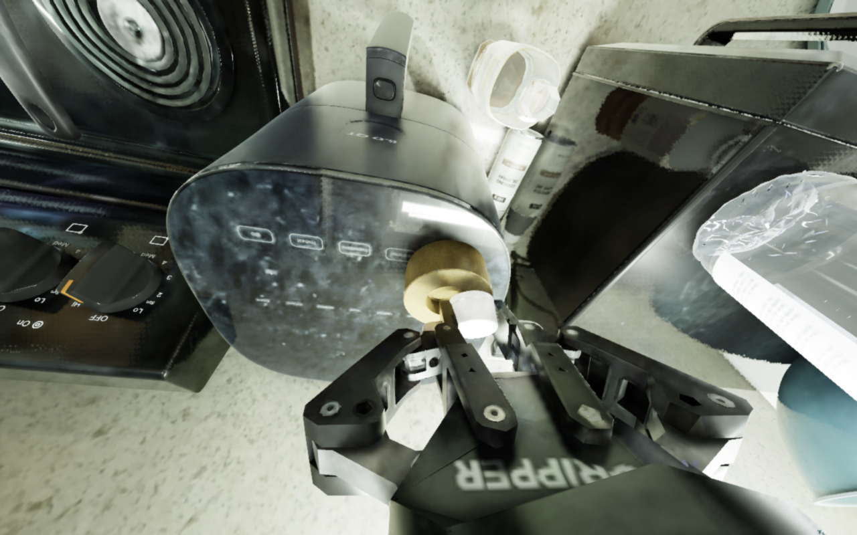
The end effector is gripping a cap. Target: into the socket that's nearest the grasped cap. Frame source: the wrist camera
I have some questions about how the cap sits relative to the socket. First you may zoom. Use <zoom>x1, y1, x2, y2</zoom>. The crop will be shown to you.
<zoom>410, 250, 560, 400</zoom>
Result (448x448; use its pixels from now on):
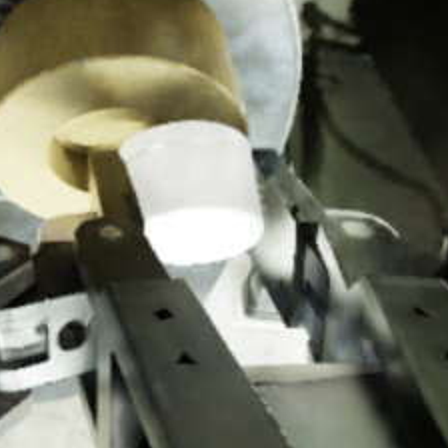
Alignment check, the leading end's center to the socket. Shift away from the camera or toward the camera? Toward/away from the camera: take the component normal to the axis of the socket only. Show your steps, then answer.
Leading end at (182, 155), socket at (114, 154)
Gap along the axis ≈ 4.3 mm
Pushed straight in, it lands at (180, 140)
Its miss has a component of 7.5 px toward the camera
Scale that way ≈ 2.83 px/mm
Offset = 7.5 / 2.83 = 2.7 mm
Answer: Away
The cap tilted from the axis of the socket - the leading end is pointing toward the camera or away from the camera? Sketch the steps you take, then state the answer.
If it were straight, the cap would be seen about 51° from end-on
It's seen about 61° from end-on
Its rear end leans 61 - 51 = 10° away from the camera, so its leading end points toward the camera
Answer: Toward
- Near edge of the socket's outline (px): (107, 109)
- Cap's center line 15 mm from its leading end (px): (191, 218)
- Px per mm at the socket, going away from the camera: 2.8
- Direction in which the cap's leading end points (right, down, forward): [-0.02, -0.80, 0.60]
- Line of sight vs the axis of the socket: 51 degrees
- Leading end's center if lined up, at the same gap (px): (115, 169)
